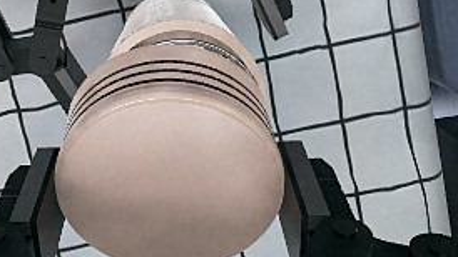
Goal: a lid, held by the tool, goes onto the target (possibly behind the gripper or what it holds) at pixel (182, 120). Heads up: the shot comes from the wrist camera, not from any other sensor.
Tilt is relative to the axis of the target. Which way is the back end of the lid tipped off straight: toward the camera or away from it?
The back end is tipped away from the camera.
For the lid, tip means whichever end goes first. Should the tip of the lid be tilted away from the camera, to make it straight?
Yes
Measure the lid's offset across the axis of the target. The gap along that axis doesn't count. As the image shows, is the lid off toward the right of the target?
No
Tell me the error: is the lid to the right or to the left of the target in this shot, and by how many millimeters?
To the left, 4.6 millimeters
